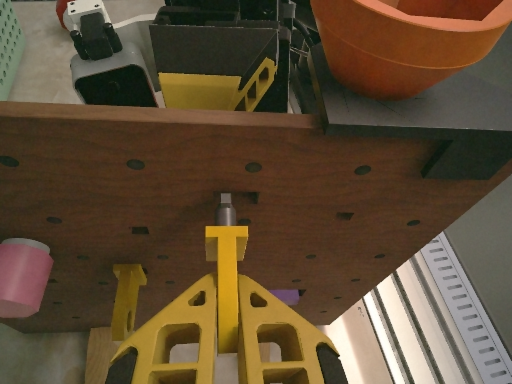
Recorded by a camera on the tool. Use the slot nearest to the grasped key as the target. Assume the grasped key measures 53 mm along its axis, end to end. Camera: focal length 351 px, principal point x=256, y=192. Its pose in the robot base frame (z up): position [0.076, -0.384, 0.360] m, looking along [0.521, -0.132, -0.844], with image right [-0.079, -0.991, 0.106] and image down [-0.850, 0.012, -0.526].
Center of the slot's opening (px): x=235, y=197
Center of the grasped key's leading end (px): x=225, y=203
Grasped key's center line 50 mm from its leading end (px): x=227, y=345
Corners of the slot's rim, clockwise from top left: x=213, y=191, x=259, y=191, x=257, y=203, x=213, y=203
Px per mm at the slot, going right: 2.5
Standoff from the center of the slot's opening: 4.6 mm
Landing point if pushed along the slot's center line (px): x=225, y=193
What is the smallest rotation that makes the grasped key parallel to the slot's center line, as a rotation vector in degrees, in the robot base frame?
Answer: [0, 3, -1]
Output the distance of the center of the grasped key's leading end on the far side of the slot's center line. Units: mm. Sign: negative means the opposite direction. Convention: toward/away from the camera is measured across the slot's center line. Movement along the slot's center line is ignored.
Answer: -3.4
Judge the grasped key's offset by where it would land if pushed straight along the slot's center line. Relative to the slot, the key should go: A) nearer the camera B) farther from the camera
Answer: B
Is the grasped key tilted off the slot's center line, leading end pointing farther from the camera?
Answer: No
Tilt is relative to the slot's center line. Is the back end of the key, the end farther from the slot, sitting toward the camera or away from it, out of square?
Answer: Away from it
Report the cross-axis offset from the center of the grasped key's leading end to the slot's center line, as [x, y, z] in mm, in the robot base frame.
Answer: [-0.2, -4.4, -3.1]
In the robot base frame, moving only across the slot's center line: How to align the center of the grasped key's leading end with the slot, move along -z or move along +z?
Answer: -z
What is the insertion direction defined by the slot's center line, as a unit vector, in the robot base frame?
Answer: [1.00, -0.03, -0.02]
